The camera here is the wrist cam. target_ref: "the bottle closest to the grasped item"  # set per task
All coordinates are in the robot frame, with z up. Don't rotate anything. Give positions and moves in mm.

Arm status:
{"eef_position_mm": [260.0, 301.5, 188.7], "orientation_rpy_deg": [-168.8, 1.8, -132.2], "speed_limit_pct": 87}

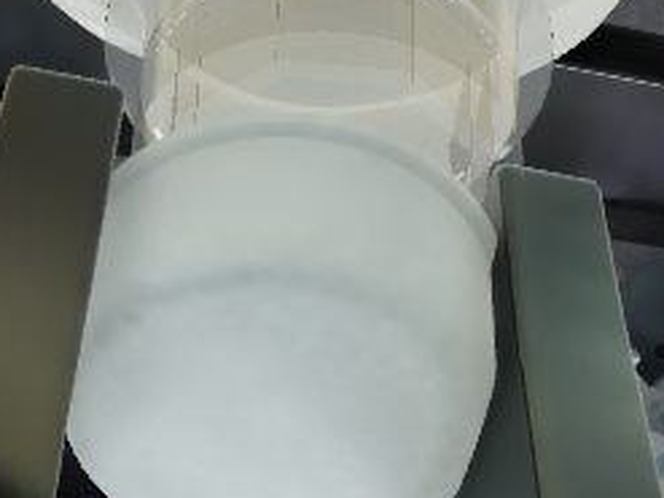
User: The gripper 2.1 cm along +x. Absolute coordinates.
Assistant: [281.0, 301.5, 188.7]
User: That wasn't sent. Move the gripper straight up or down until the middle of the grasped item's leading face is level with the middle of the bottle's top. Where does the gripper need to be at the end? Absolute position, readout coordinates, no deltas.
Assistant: [260.0, 301.5, 184.7]
